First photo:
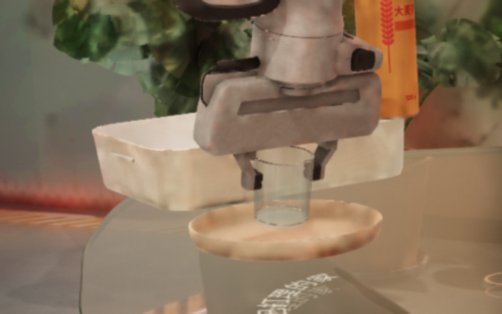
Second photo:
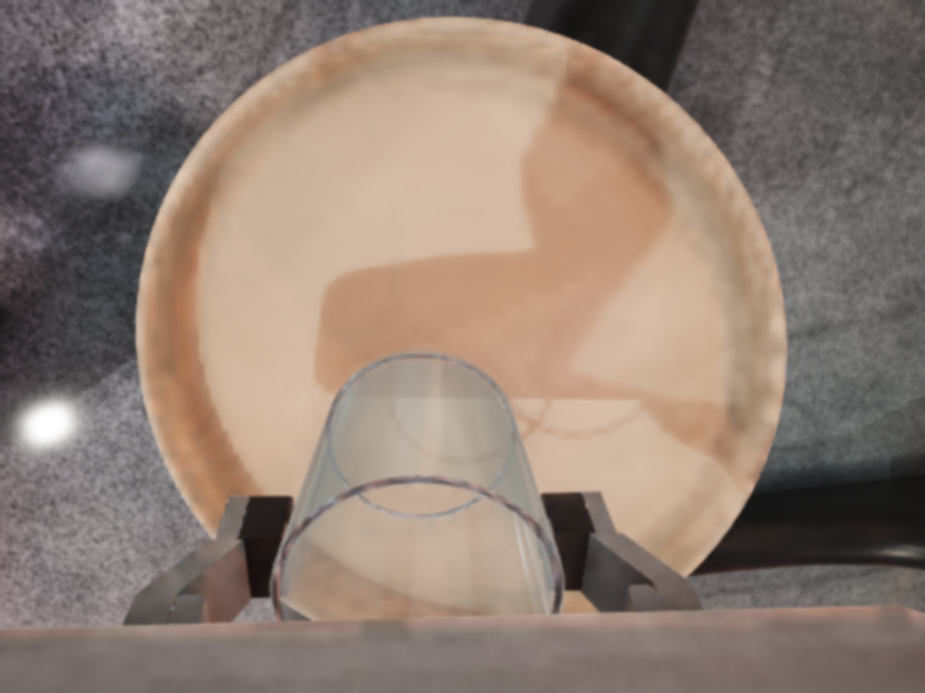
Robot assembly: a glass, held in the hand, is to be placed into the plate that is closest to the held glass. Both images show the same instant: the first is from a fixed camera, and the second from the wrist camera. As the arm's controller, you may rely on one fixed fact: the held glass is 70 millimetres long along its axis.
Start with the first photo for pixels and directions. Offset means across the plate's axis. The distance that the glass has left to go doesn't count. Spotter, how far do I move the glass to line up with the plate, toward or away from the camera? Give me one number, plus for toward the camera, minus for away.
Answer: -21.3 mm

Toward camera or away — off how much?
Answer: 21.3 mm toward the camera.

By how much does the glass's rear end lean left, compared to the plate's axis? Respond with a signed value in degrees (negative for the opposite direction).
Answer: -5

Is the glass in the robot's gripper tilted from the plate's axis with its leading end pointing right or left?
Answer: left

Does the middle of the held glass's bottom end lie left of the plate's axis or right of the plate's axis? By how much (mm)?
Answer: 3.4 mm left

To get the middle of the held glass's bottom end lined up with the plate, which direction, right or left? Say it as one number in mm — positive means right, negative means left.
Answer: 3.4

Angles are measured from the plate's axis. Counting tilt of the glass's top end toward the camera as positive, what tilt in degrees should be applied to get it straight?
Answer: -8°

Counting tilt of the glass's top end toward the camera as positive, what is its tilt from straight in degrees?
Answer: 8°
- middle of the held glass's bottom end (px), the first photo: (281,219)
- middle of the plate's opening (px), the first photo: (284,219)
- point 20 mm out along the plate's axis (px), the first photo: (283,201)
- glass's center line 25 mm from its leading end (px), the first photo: (282,196)
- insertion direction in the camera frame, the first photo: [0.06, 0.98, 0.18]
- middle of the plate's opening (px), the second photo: (468,374)
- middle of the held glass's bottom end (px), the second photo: (421,431)
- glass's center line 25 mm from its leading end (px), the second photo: (420,478)
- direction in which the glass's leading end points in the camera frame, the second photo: [-0.04, -0.40, 0.92]
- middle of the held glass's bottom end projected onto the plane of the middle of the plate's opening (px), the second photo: (421,425)
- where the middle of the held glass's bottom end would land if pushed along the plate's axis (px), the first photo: (281,224)

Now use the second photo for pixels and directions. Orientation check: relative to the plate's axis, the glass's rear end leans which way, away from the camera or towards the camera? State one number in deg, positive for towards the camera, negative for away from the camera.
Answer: -10
